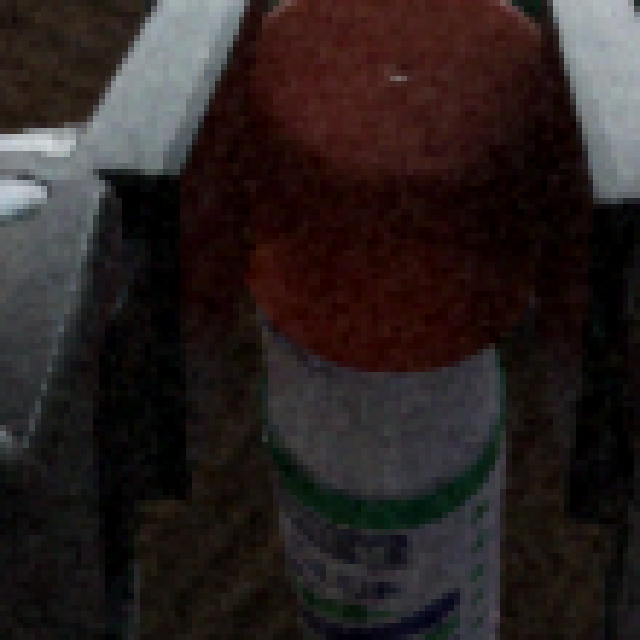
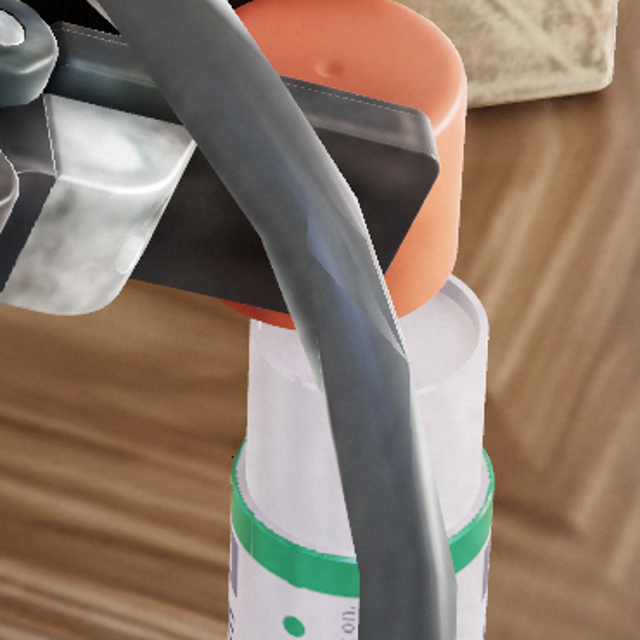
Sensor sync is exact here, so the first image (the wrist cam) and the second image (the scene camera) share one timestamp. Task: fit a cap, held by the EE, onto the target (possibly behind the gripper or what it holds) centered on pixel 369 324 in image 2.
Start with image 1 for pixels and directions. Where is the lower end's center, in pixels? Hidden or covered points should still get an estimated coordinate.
(391, 244)

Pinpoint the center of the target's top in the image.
(375, 278)

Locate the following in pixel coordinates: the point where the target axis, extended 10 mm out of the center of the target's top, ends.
(371, 211)

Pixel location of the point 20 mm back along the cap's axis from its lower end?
(399, 82)

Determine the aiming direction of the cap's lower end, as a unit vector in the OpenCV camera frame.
[-0.02, 0.76, 0.65]

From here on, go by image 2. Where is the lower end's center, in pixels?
(320, 242)

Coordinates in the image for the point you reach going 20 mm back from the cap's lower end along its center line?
(328, 80)

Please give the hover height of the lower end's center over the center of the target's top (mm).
12 mm

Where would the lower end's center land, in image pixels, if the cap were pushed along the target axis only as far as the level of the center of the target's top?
(316, 342)

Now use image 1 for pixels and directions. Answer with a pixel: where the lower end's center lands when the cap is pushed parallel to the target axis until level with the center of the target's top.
(396, 326)

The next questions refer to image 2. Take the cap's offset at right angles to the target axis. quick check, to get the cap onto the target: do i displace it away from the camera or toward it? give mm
away from the camera, 3 mm

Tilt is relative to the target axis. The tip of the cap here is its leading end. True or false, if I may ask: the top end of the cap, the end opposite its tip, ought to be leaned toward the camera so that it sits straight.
False

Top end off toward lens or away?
toward
